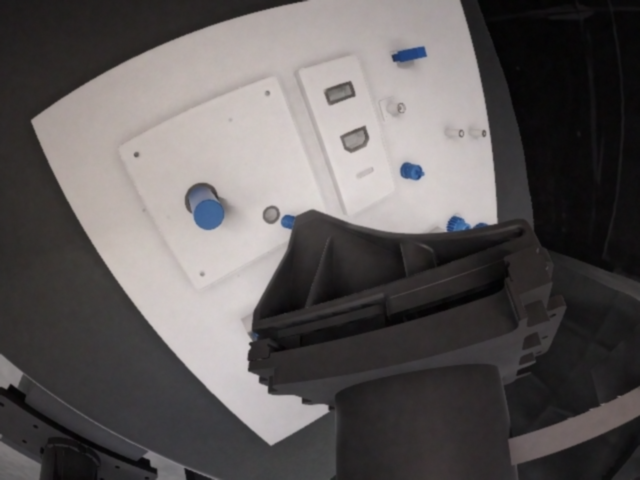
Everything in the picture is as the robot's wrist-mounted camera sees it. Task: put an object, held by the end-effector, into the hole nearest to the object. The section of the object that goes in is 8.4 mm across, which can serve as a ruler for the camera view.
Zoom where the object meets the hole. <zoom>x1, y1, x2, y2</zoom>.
<zoom>230, 170, 330, 270</zoom>
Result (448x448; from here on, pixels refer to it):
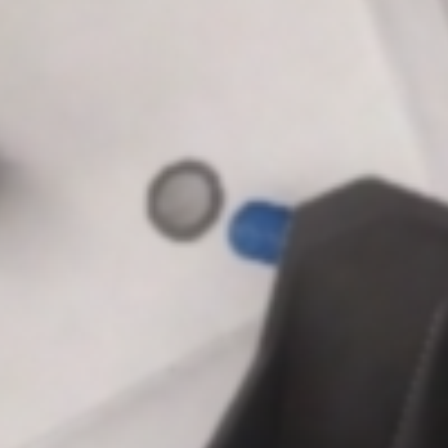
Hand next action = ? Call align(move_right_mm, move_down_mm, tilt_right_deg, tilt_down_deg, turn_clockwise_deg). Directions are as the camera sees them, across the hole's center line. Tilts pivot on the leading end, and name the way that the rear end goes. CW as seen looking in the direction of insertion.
align(-2.0, 1.6, -17, 3, 0)
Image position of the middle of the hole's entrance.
(185, 200)
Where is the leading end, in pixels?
(251, 229)
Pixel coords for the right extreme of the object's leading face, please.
(274, 223)
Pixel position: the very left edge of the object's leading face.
(226, 234)
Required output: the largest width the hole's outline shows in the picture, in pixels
58
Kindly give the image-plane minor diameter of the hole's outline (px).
52
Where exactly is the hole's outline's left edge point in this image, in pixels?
(157, 204)
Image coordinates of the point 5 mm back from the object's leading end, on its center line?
(273, 234)
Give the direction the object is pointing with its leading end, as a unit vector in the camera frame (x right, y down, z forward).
[-0.69, -0.20, 0.70]
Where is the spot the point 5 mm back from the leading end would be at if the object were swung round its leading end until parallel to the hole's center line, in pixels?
(264, 238)
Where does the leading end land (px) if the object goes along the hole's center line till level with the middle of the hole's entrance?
(197, 189)
